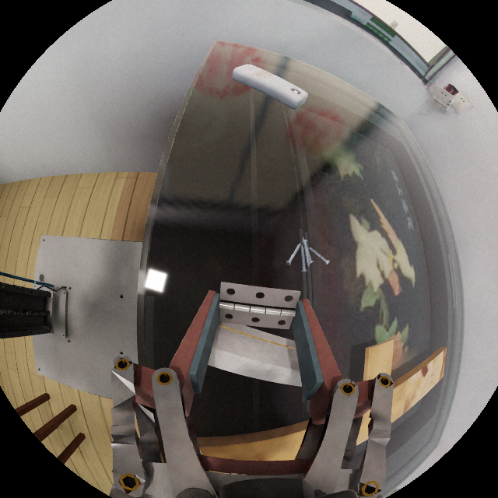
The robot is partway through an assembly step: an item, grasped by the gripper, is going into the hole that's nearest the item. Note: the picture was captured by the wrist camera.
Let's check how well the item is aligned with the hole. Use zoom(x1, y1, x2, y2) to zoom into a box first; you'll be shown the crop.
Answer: zoom(150, 260, 300, 410)
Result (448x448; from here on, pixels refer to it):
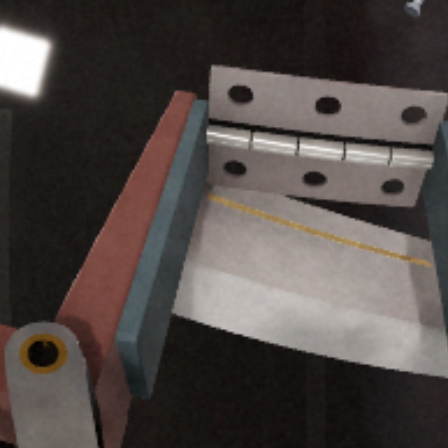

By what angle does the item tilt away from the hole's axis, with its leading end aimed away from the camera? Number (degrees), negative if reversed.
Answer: 16

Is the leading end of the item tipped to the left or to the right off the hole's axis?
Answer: Right

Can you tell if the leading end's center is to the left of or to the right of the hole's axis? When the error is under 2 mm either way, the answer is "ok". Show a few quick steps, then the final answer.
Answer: Leading end at x=311, y=196, hole at x=325, y=235
Gap along the axis ≈ 8.7 mm
Pushed straight in, it lands at x=295, y=223
Its miss has a component of 32.0 px to the left
Scale that way ≈ 4.15 px/mm
Offset = 32.0 / 4.15 = 7.7 mm
Final answer: Left
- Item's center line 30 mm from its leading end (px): x=330, y=93
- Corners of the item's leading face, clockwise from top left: x=206, y=180, x=413, y=204, x=414, y=207, x=206, y=184
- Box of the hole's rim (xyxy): [228, 200, 414, 262]
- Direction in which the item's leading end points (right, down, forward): [-0.11, 0.91, 0.39]
